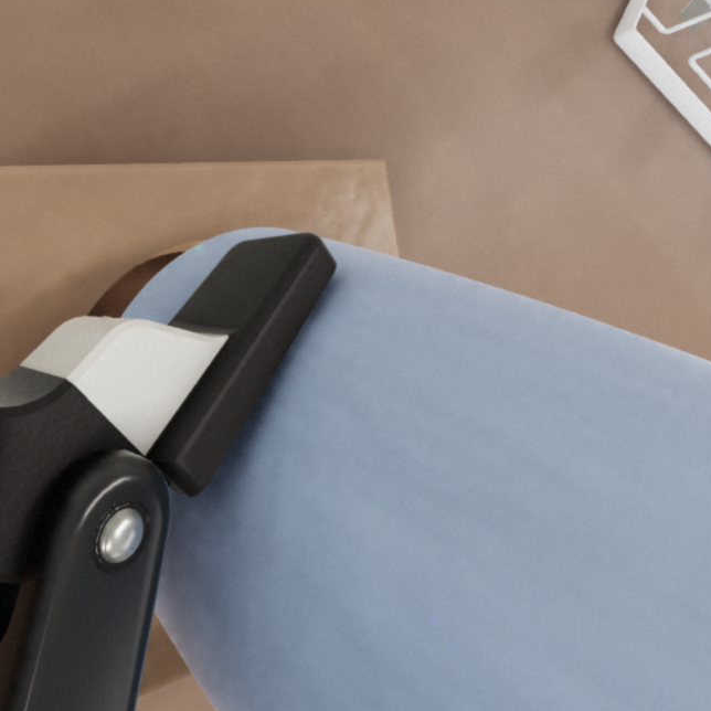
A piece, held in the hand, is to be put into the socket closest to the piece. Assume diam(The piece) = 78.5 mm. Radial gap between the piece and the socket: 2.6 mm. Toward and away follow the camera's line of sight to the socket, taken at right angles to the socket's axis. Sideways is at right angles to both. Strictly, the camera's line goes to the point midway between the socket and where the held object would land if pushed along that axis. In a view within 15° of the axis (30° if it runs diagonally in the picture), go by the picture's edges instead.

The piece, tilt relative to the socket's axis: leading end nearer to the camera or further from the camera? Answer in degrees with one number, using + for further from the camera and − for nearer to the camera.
-16
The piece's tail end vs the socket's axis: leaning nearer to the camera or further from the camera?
further
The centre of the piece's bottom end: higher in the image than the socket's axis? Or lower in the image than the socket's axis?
higher
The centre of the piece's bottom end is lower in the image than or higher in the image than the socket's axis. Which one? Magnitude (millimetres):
higher, 4 mm
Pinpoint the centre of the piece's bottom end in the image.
(254,390)
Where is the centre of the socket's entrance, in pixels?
(220,392)
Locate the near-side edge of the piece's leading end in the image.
(117,318)
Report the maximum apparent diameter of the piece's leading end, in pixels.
361 px
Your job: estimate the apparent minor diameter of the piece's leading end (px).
270 px
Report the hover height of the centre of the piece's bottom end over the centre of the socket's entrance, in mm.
21 mm
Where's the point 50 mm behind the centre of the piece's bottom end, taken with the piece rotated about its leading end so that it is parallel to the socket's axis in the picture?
(362,442)
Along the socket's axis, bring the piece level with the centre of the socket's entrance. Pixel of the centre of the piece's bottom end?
(229,378)
